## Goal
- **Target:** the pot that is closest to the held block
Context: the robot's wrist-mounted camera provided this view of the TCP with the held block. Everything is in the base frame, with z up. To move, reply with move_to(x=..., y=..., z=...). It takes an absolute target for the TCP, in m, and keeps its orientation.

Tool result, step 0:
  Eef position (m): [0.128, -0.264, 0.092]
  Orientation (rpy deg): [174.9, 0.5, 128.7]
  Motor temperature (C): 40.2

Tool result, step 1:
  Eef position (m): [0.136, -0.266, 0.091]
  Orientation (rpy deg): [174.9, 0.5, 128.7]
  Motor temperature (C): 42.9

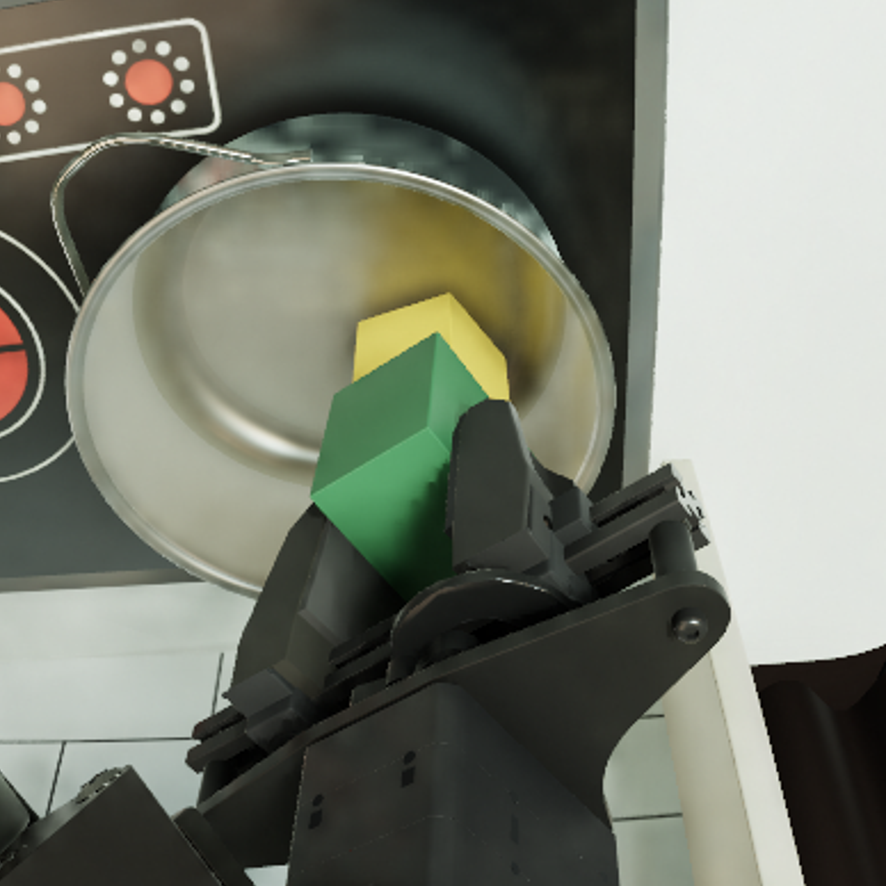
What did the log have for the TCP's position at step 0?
[0.128, -0.264, 0.092]
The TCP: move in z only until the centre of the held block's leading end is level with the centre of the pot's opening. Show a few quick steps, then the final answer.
Now at [0.136, -0.266, 0.091]
Move by [0.000, 0.000, -0.012]
x: 0.136 + 0.000 = 0.136
y: -0.266 + 0.000 = -0.266
z: 0.091 - 0.012 = 0.079
Answer: move_to(x=0.136, y=-0.266, z=0.079)
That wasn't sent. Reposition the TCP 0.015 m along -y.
move_to(x=0.136, y=-0.281, z=0.091)
